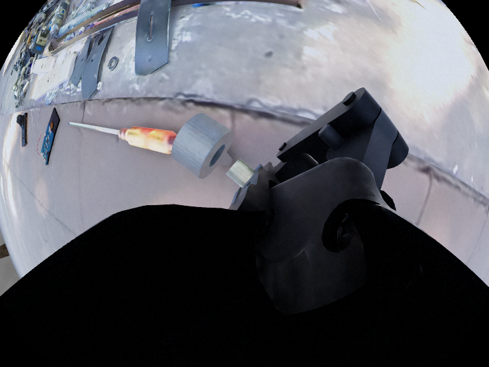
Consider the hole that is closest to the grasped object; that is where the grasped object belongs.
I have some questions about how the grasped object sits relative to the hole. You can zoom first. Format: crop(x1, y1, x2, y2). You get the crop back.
crop(180, 110, 280, 210)
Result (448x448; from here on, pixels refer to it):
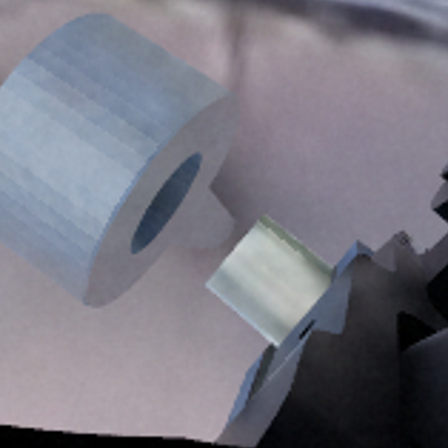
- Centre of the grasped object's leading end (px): [234, 249]
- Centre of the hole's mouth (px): [166, 203]
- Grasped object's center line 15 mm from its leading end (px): [301, 304]
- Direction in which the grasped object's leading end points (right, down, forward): [-0.76, -0.64, -0.10]
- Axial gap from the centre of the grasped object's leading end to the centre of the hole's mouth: 14.2 mm
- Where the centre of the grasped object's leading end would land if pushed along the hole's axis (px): [169, 203]

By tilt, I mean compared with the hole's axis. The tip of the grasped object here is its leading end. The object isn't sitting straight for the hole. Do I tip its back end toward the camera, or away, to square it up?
Toward

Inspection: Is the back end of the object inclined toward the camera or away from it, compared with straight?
The back end is inclined 8° away from the camera.

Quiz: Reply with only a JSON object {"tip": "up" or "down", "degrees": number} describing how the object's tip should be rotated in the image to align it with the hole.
{"tip": "down", "degrees": 5}

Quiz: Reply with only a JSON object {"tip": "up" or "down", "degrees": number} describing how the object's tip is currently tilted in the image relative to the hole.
{"tip": "up", "degrees": 5}
